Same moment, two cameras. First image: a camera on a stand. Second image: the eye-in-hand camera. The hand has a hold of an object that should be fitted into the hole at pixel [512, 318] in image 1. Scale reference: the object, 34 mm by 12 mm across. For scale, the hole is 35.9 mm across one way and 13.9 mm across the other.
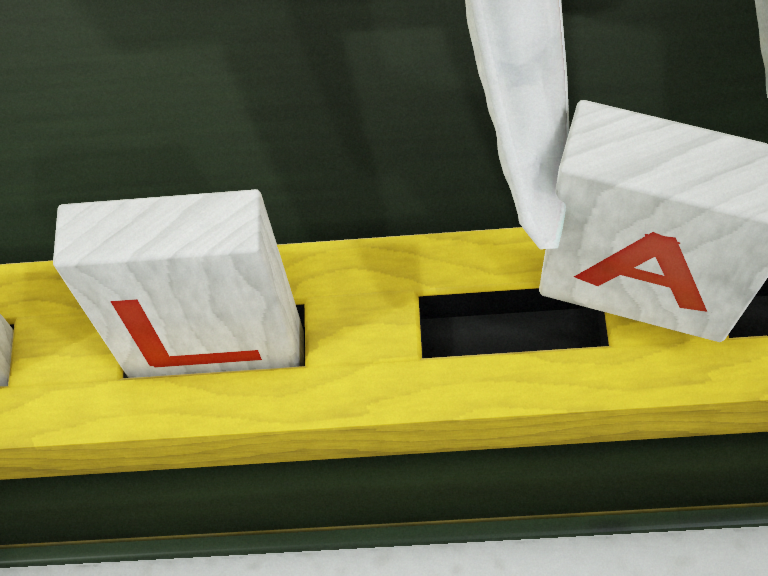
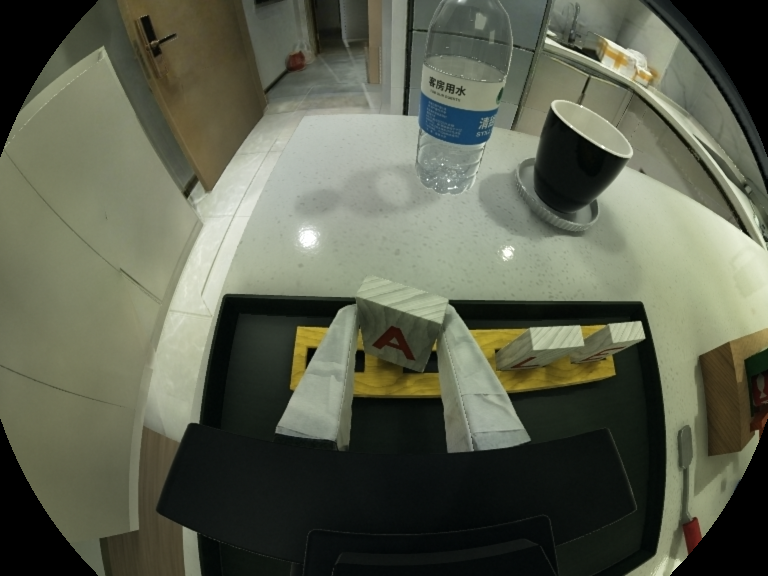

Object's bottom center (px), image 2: (396, 353)
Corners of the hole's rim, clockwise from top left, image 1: (416, 291), (602, 278), (611, 346), (420, 358)
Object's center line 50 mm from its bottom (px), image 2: (401, 305)
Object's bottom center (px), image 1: (636, 289)

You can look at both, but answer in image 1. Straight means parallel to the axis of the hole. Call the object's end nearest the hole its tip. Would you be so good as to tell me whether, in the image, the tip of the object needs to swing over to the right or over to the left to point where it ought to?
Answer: It needs to swing 2° over to the right.

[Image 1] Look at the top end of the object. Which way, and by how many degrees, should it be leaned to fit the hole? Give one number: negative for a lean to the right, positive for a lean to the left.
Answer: +2°
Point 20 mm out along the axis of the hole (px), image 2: (439, 353)

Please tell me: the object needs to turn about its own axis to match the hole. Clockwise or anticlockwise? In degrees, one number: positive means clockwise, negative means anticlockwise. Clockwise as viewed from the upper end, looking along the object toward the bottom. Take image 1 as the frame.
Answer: -20

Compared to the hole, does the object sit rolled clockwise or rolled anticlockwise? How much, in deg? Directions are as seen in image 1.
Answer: Clockwise, 20 deg
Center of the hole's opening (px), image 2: (433, 361)

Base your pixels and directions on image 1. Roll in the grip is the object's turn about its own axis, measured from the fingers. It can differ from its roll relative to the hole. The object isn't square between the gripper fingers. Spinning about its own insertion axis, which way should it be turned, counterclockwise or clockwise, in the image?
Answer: counterclockwise
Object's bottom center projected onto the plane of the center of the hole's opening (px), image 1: (629, 318)
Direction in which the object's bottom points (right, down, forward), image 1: [0.07, 0.32, 0.95]
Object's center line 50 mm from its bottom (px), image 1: (681, 179)
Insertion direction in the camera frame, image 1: [0.07, 0.45, 0.89]

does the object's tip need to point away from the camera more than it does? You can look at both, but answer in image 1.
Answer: no

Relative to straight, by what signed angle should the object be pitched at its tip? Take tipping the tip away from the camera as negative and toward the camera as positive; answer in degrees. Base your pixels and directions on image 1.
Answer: +8°
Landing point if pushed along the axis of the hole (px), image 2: (395, 358)
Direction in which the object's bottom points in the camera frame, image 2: [0.00, 0.58, 0.81]

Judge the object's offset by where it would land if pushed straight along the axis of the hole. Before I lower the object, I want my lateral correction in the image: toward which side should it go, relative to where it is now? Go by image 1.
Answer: The left.

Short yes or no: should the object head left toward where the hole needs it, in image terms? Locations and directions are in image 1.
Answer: Yes
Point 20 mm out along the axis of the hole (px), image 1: (514, 270)

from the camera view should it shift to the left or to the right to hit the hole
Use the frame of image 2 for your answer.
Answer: to the right

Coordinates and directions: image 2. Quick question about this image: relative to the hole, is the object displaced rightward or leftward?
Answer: It's displaced leftward.
